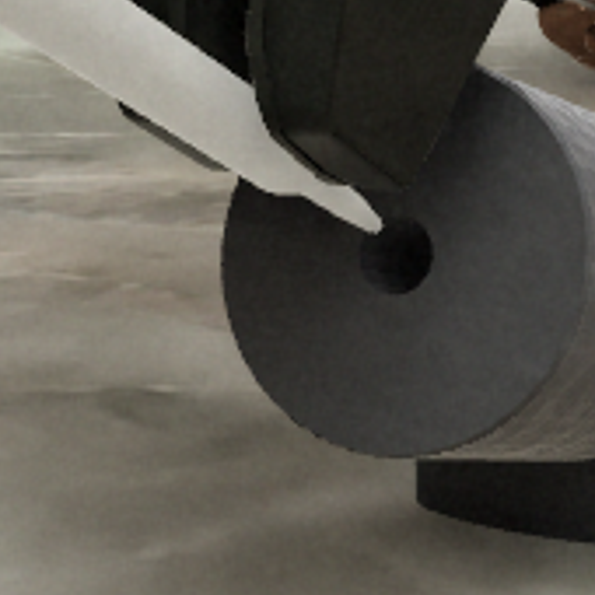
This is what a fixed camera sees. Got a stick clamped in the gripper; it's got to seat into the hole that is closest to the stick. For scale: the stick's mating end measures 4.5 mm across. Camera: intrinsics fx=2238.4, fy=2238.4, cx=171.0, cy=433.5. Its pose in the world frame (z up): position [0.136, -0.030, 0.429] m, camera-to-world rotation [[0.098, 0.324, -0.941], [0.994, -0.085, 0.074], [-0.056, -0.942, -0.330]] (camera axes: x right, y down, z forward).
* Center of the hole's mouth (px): x=395, y=255
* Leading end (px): x=376, y=225
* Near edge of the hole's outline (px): x=432, y=263
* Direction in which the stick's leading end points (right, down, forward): [0.47, 0.18, 0.87]
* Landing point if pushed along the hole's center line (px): x=394, y=229
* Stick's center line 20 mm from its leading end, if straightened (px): x=230, y=193

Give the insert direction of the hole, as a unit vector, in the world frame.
[-0.76, 0.56, -0.33]

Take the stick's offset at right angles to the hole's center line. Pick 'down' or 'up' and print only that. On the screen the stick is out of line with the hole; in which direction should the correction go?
down

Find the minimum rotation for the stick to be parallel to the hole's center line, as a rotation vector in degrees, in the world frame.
[6, 7, -1]

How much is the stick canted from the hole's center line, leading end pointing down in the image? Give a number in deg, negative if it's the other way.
9

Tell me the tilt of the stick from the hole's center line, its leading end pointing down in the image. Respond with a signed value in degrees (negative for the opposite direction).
9

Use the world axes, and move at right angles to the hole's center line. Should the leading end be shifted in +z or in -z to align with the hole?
-z
